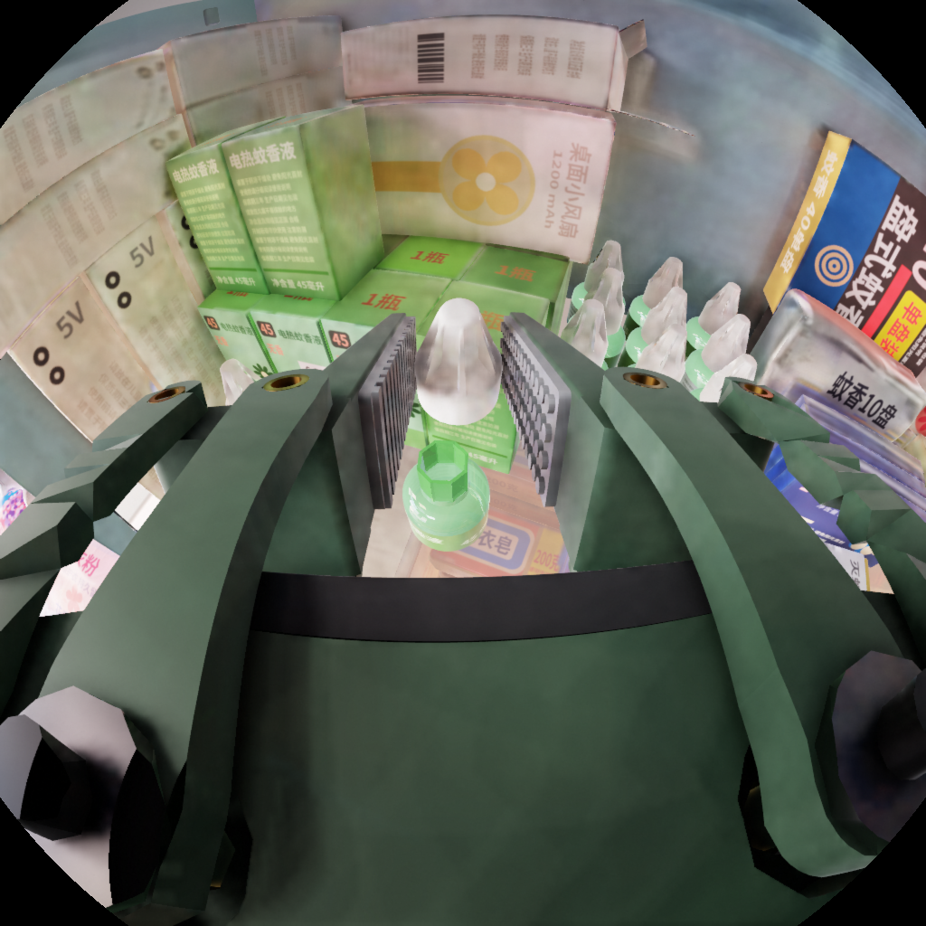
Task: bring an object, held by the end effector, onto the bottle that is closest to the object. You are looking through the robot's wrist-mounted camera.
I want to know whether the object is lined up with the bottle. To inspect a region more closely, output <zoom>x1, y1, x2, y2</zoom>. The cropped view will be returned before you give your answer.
<zoom>300, 200, 650, 550</zoom>
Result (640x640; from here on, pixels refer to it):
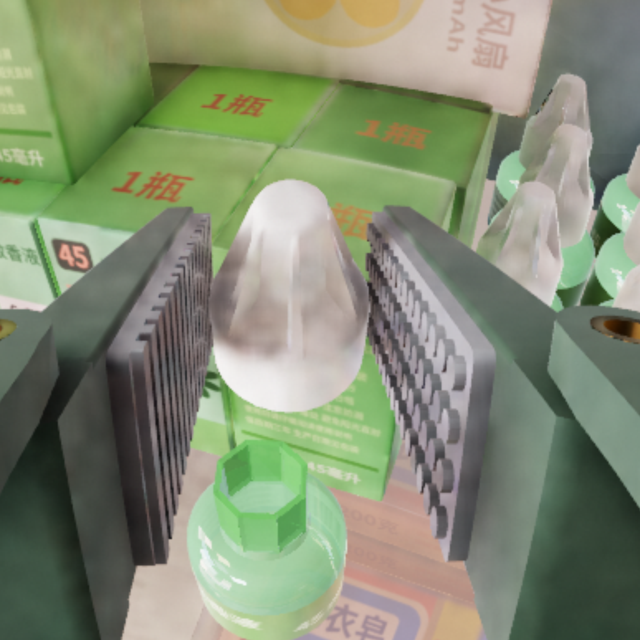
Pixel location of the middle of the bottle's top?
(260, 478)
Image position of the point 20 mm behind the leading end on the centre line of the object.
(289, 282)
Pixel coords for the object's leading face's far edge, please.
(284, 283)
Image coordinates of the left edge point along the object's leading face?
(213, 349)
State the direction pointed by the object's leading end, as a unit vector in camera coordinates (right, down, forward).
[-0.02, 0.32, 0.95]
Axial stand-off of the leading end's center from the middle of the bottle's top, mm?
37 mm
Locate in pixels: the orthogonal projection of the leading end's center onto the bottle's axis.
(249, 368)
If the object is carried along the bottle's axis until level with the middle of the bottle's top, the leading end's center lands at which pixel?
(292, 456)
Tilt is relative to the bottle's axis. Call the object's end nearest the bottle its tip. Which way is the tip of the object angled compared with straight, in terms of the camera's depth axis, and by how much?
Away from the camera, 12.8°
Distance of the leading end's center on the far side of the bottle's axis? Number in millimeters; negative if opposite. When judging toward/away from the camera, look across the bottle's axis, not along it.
5
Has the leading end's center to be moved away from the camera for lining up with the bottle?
No
